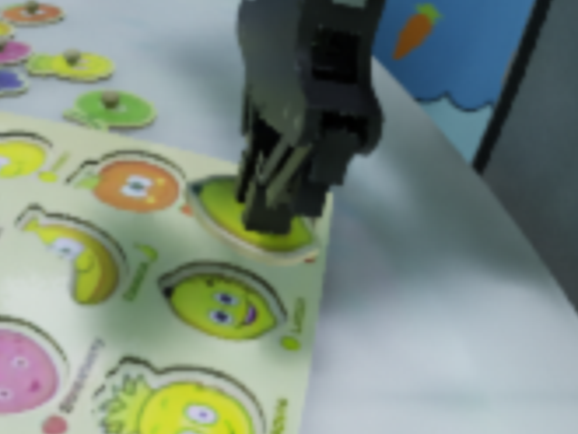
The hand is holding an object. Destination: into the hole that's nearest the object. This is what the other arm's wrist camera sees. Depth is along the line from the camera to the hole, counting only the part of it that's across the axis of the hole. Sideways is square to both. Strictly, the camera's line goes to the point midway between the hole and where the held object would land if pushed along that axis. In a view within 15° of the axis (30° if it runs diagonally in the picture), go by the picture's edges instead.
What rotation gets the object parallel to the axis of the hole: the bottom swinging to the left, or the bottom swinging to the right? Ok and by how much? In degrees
10° right

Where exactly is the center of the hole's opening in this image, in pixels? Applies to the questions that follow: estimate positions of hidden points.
(223, 297)

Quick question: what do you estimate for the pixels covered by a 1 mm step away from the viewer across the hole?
1.5

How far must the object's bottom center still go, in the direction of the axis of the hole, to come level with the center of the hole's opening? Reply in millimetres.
42 mm

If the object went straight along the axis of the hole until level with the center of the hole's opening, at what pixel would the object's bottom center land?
(230, 298)
